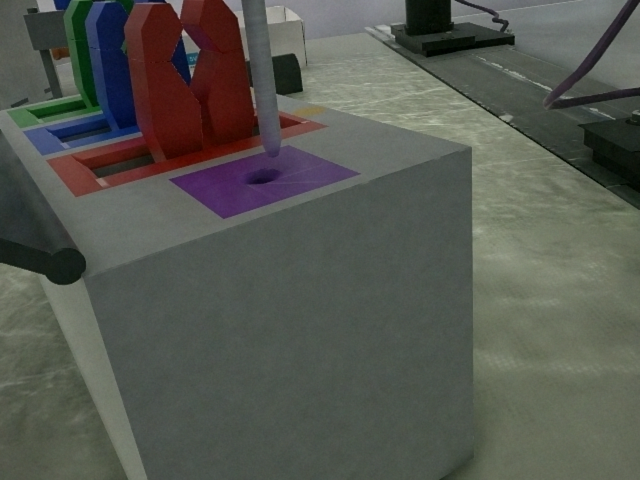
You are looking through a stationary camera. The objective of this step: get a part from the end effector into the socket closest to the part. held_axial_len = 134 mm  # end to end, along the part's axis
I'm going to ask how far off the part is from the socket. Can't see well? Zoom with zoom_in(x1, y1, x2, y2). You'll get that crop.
zoom_in(190, 10, 370, 190)
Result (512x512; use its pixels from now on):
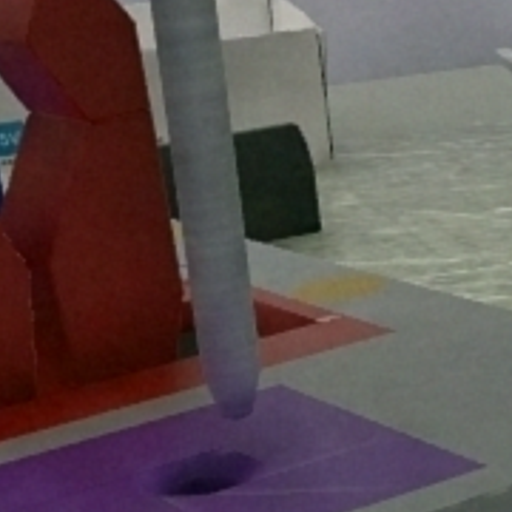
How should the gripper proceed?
Tilt the part's top 3° to the far side, pivoting on its leading end. Shift the part 4 mm left and 7 mm to the near side. Then guide it straight in.
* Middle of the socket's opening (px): (201, 474)
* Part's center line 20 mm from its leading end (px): (206, 180)
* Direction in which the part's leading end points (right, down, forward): [0.09, 0.87, 0.48]
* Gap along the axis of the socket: 3 mm
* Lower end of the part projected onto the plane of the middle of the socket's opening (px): (241, 443)
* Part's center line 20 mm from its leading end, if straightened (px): (201, 178)
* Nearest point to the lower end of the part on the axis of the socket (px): (197, 445)
